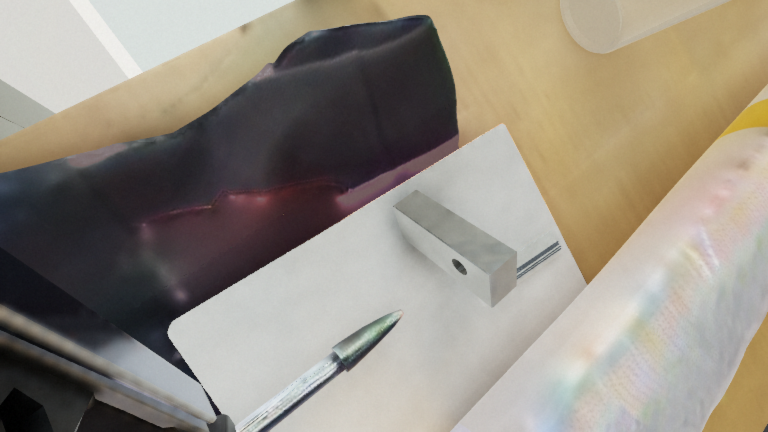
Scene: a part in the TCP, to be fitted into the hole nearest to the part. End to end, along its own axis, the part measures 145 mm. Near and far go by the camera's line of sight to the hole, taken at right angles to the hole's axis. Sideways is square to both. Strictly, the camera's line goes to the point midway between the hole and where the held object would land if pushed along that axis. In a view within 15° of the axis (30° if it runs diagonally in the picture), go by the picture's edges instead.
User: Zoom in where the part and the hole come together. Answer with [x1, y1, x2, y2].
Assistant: [310, 220, 470, 380]
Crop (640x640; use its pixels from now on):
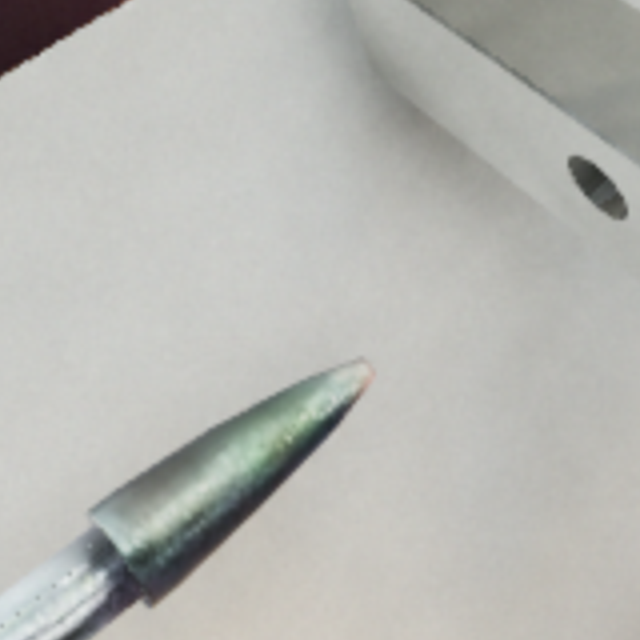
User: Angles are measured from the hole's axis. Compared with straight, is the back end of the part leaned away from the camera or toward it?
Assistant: Toward the camera
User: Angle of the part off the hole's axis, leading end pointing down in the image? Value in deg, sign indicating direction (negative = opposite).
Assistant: 1
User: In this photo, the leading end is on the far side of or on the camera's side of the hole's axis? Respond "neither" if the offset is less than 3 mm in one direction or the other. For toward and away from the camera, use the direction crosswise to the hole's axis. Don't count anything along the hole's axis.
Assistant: neither
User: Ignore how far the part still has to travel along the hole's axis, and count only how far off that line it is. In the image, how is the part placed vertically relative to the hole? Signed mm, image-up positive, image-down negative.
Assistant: +1 mm
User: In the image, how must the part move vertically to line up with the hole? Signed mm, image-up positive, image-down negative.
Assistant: -1 mm
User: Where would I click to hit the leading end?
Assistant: [368, 366]
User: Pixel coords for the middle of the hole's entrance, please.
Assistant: [597, 187]
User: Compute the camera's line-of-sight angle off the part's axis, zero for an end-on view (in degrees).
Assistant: 71
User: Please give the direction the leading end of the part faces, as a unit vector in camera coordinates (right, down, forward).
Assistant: [0.77, -0.48, 0.42]
